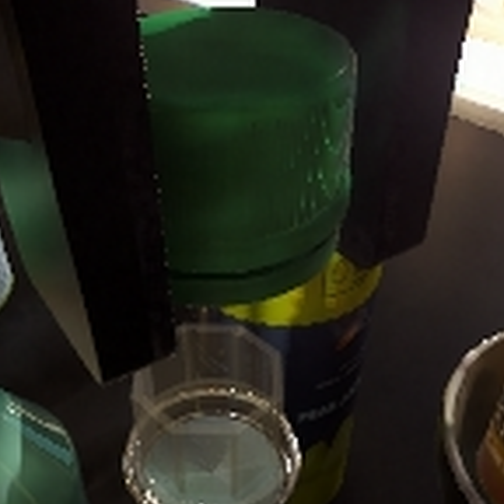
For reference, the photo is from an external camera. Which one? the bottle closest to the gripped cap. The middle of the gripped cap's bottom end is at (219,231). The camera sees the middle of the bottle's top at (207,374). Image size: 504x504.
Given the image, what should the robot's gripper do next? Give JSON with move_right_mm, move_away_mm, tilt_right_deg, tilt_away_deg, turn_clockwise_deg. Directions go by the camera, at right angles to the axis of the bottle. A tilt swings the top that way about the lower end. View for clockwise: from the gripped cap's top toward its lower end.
{"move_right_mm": -2.0, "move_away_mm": 1.0, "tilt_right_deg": 1, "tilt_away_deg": 0, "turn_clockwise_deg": 0}
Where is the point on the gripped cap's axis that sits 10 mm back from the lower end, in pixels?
(215,144)
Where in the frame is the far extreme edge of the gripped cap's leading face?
(215,172)
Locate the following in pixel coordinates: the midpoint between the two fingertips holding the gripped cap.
(223,264)
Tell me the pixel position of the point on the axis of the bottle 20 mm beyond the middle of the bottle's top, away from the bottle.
(201,251)
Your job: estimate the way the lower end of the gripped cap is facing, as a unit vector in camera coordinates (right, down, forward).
[0.04, 0.74, 0.67]
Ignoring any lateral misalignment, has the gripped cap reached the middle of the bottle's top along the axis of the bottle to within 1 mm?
No
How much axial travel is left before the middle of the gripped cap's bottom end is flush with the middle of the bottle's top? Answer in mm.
23 mm
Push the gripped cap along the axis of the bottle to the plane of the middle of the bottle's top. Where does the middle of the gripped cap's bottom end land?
(223,379)
